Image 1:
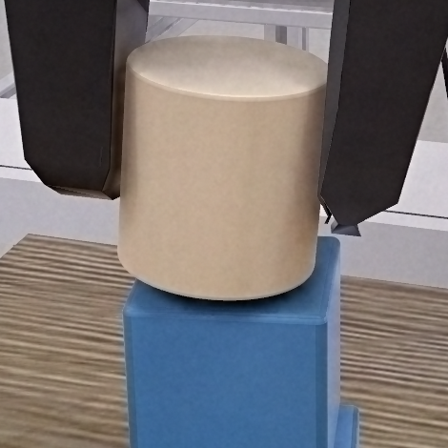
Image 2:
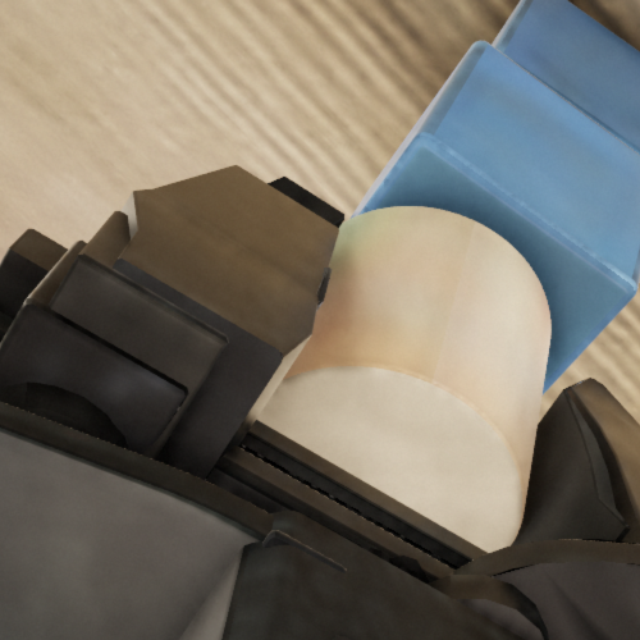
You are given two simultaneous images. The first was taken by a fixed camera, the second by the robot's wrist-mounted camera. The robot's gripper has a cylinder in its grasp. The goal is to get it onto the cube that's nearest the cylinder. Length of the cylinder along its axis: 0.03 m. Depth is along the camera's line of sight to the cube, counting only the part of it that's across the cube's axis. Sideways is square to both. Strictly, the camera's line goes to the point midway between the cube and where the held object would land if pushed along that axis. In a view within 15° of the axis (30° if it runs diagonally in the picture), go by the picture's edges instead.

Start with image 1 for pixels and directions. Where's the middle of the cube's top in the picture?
(235, 270)
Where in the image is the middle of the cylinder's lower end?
(216, 259)
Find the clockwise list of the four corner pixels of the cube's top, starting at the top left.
(154, 227), (342, 234), (327, 318), (118, 309)
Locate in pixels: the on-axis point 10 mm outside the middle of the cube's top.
(233, 207)
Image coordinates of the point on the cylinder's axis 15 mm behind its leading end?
(222, 163)
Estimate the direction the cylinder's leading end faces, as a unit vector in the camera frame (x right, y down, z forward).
[-0.06, 0.93, 0.37]
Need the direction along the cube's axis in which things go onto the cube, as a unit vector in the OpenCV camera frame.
[0.03, 0.92, 0.39]
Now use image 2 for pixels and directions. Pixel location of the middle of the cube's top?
(459, 300)
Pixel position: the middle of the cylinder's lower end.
(421, 319)
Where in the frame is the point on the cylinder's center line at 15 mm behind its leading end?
(398, 398)
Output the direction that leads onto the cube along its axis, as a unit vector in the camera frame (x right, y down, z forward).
[0.22, -0.54, 0.81]
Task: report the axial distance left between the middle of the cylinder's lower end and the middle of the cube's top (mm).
3
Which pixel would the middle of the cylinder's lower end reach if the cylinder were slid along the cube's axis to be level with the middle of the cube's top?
(428, 305)
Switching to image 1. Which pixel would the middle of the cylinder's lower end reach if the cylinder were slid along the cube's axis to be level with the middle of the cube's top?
(216, 277)
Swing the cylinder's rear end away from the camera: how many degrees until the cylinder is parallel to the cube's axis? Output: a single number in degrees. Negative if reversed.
-0.8
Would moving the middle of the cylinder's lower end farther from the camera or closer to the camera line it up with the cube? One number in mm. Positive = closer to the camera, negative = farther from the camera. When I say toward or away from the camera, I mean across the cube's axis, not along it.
-3
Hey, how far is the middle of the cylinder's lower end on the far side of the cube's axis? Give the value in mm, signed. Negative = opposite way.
-3
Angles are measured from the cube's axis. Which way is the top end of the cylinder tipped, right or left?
It's tipped right.
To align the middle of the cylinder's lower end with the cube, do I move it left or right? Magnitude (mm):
3 mm right
